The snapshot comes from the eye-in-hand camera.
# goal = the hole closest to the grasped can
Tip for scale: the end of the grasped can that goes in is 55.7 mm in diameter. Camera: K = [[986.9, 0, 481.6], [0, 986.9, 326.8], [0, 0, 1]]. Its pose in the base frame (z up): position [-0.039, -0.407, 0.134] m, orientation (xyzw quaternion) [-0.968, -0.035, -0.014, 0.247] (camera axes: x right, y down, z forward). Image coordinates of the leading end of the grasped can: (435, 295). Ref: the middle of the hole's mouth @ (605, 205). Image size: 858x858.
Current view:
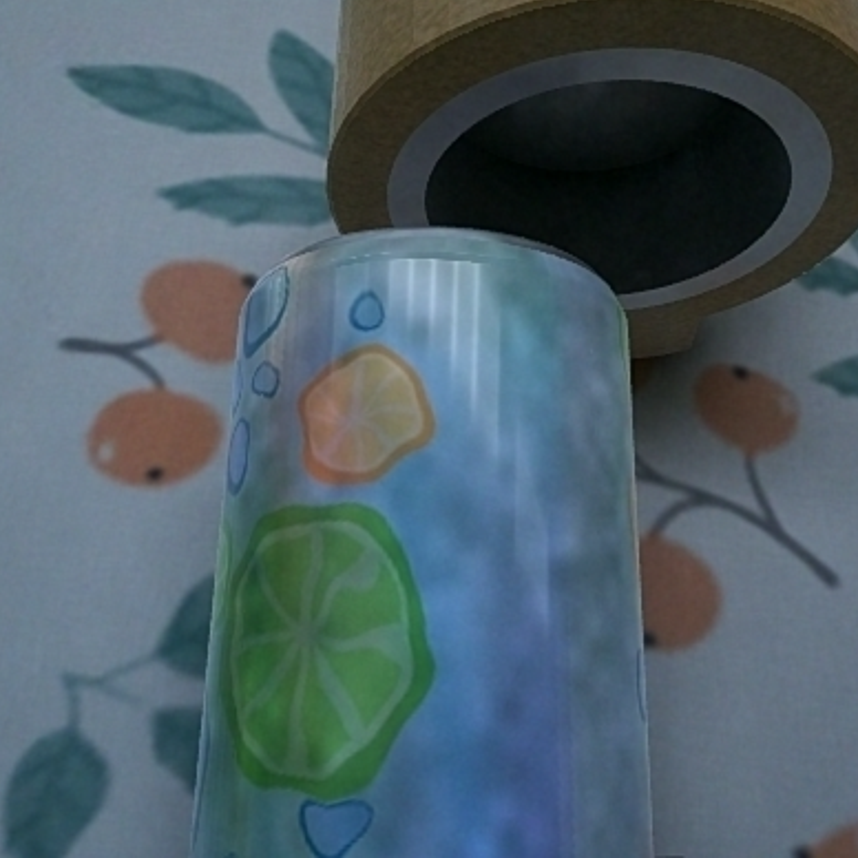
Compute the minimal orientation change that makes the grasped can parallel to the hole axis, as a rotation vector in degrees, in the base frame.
[-9, -1, 0]
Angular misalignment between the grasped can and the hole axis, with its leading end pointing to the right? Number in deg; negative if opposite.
1.2
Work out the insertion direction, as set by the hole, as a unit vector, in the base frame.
[-0.07, 1.00, 0.00]
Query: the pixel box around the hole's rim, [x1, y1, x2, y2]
[424, 79, 791, 296]
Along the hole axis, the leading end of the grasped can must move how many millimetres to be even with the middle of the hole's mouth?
17.2 mm
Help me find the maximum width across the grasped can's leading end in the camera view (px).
346 px
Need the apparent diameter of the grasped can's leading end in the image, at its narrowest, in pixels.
130 px
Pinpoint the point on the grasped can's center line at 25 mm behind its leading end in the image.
(432, 461)
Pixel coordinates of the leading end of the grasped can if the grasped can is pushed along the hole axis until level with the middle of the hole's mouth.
(437, 200)
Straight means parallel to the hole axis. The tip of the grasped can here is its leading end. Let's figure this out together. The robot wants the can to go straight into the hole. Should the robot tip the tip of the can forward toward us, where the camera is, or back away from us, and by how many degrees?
Back away from us, 8.6 degrees.
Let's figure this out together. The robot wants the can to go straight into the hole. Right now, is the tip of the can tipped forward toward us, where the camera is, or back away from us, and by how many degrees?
Forward toward us, 8.6 degrees.
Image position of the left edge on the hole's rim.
(425, 212)
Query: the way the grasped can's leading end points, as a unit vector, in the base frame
[-0.06, 0.99, 0.15]
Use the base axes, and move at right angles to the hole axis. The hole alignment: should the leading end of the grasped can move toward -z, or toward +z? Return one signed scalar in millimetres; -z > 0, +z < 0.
0.5
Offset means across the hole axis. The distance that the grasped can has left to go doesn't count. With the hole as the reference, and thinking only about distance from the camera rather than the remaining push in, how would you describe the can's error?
Closer to the camera than the target
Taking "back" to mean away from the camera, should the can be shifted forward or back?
back
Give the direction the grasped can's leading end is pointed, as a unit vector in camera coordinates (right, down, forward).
[0.00, -0.94, 0.34]
